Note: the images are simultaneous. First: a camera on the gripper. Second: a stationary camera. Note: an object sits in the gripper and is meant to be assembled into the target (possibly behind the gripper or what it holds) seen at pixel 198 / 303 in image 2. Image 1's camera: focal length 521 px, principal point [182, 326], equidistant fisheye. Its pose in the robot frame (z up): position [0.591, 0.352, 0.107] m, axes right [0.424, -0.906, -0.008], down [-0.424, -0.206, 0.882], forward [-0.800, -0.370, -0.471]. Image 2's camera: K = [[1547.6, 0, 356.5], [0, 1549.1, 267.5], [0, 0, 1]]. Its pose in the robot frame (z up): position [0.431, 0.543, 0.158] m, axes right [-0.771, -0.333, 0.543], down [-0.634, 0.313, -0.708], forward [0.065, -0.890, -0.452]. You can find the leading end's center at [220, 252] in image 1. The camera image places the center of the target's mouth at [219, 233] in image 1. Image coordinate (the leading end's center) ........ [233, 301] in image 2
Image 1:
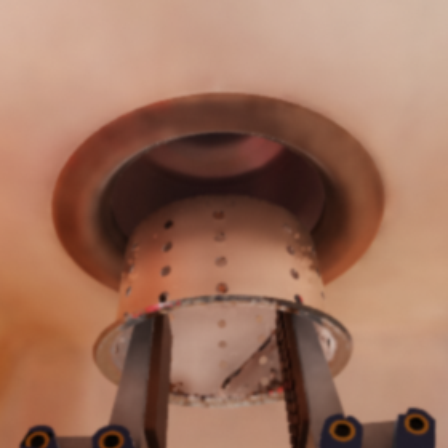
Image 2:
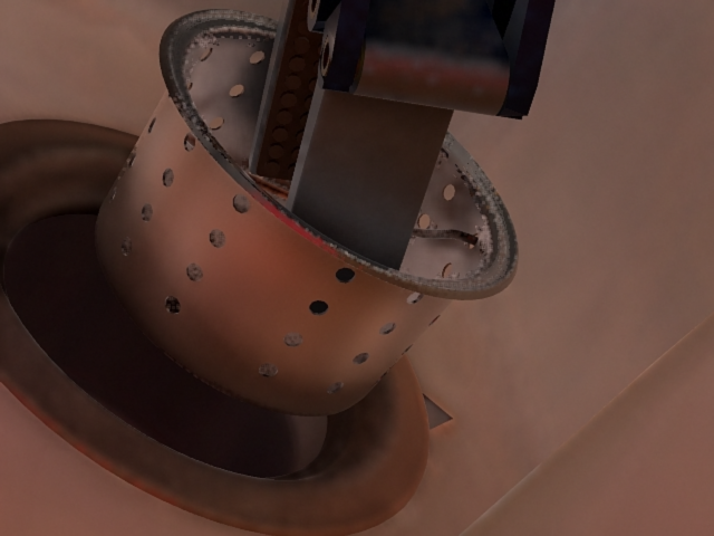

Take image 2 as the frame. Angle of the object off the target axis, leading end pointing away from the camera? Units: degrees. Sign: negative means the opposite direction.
0
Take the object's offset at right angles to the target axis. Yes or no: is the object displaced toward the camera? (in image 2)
No
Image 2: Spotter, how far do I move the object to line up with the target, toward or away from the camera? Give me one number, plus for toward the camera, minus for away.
+2 mm
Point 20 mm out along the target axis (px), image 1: [221, 282]
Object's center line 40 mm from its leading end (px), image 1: [223, 359]
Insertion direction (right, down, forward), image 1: [0.01, -0.88, 0.47]
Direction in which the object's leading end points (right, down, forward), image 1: [0.01, -0.88, 0.47]
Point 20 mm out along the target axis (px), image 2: [250, 231]
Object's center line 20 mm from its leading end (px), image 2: [286, 229]
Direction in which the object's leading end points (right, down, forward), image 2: [-0.54, 0.71, 0.45]
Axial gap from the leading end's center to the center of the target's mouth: 4 mm
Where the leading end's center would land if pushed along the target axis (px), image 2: [224, 315]
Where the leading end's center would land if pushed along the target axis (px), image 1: [219, 243]
